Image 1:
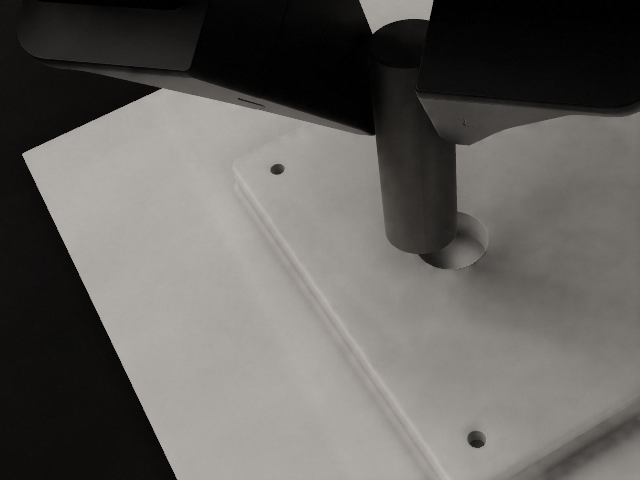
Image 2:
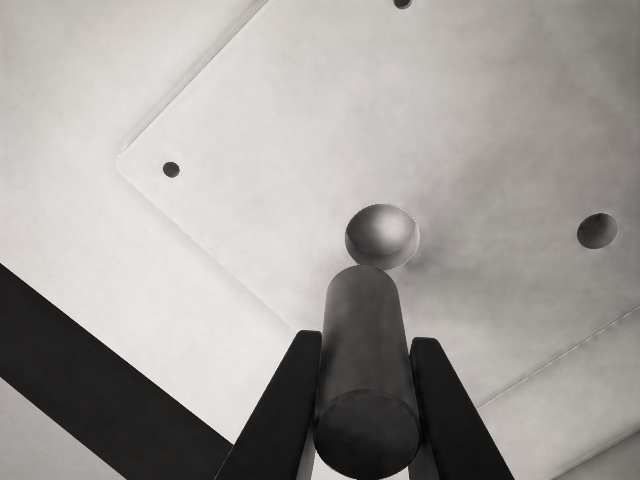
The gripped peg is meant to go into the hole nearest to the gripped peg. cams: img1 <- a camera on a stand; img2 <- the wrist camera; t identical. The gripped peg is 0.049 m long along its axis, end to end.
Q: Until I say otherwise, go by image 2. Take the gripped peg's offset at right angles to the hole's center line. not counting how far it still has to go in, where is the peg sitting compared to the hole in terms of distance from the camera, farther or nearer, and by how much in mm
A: farther, 7.7 mm
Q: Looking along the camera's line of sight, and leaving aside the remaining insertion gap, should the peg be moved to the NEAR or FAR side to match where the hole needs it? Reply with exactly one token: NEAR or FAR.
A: NEAR
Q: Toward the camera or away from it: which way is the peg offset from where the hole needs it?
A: Away
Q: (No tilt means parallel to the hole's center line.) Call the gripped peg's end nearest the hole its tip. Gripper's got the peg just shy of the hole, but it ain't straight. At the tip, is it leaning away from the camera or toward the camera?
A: Away
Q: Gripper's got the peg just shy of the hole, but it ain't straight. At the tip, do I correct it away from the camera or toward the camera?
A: Toward
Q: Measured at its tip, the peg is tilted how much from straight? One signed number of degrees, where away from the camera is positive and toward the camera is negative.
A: +6.9°
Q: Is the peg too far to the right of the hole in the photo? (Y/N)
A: N
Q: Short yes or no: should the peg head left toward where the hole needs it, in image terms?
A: No
